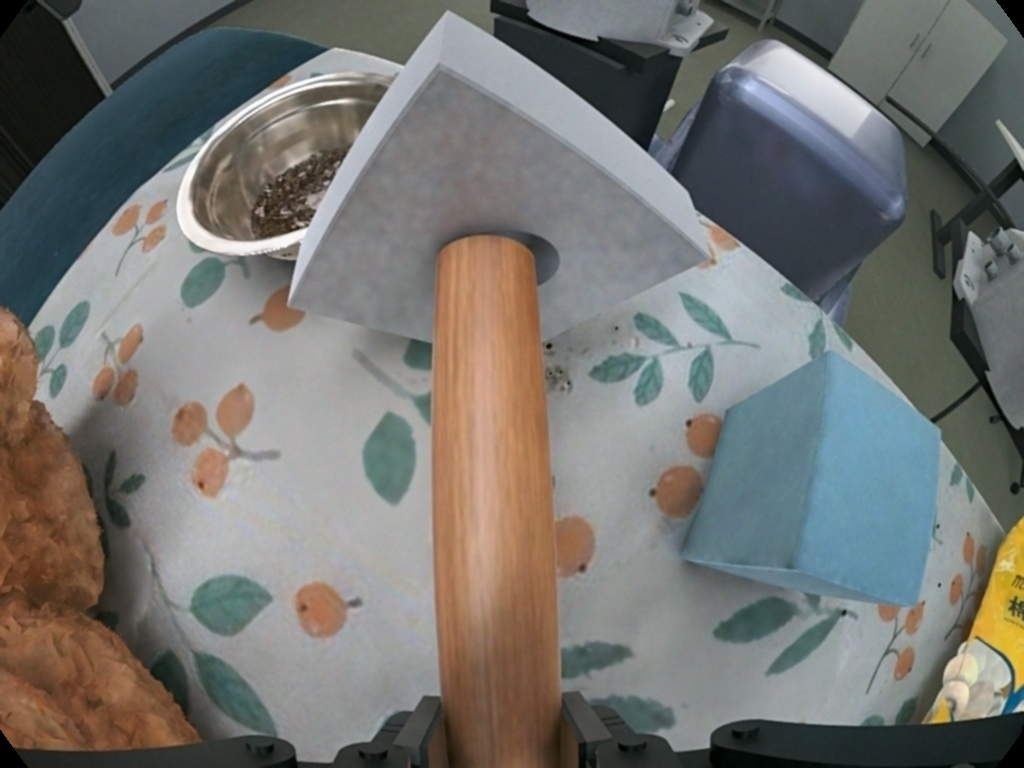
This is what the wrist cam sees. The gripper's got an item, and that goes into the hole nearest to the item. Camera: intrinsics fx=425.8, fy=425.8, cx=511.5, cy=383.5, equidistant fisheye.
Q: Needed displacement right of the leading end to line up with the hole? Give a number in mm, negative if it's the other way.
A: 5
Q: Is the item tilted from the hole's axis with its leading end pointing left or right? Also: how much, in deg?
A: right, 1°
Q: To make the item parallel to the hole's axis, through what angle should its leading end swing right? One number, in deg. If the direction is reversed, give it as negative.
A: -1
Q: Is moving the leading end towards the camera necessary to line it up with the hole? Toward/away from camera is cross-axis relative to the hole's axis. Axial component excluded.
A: no
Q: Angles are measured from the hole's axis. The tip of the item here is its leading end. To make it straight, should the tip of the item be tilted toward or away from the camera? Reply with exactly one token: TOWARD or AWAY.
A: AWAY
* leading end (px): (485, 262)
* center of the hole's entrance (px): (503, 265)
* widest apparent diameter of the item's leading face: 98 px
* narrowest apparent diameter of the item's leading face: 51 px
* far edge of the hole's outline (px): (503, 294)
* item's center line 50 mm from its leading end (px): (489, 457)
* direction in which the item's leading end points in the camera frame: [-0.04, -0.97, 0.26]
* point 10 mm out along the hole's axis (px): (505, 296)
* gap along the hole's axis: 1 mm
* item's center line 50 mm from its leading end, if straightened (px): (492, 455)
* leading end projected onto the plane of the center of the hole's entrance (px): (485, 258)
